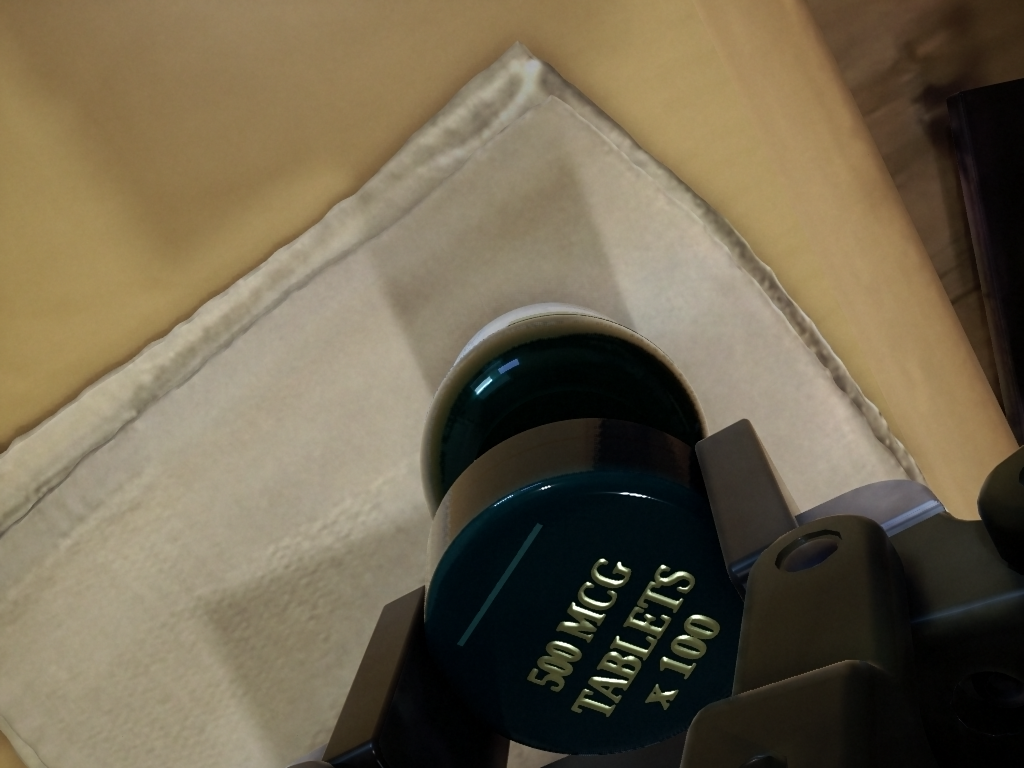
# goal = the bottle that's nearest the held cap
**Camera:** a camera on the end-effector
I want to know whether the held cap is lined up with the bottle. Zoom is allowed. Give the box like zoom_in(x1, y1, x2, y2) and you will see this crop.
zoom_in(330, 270, 820, 760)
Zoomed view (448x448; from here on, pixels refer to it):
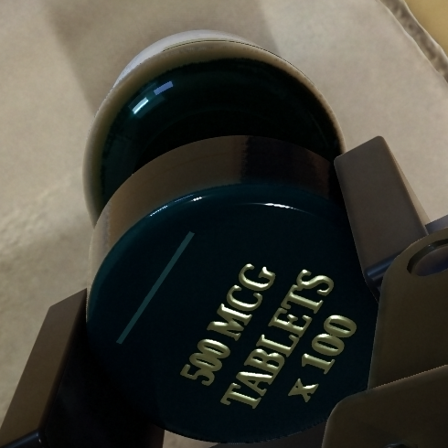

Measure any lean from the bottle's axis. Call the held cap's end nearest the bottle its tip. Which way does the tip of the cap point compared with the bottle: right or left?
Left

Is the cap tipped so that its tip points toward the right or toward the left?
Its tip points toward the left.

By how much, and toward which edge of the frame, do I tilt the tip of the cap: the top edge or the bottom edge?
19° toward the bottom edge

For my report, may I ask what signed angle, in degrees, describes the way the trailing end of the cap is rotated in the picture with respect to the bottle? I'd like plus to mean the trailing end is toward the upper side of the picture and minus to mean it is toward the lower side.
-19°

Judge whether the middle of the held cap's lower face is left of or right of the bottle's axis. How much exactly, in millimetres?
Right, 0.5 mm

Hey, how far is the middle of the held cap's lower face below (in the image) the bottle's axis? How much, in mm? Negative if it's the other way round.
+3.5

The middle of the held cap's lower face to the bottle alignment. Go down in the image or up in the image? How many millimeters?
Up, 3.5 mm

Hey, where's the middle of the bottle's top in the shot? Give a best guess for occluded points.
(222, 204)

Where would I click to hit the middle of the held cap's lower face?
(233, 263)

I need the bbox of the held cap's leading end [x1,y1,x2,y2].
[88, 133, 378, 378]

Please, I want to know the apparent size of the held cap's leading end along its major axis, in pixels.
291 px

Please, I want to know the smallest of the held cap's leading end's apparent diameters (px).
244 px

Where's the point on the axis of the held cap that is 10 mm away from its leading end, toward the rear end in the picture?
(241, 307)

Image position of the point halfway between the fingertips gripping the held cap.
(248, 281)

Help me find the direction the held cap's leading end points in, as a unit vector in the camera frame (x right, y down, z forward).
[-0.03, -0.41, 0.91]

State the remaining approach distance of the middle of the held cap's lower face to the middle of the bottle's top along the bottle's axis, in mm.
Unclear from nearly end-on: roughly 13 to 30 mm. A side view would help.

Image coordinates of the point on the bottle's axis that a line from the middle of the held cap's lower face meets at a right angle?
(230, 238)

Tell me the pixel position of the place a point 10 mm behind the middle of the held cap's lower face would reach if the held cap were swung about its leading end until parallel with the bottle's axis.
(238, 284)

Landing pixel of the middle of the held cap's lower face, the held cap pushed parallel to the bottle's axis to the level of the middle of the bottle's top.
(225, 226)
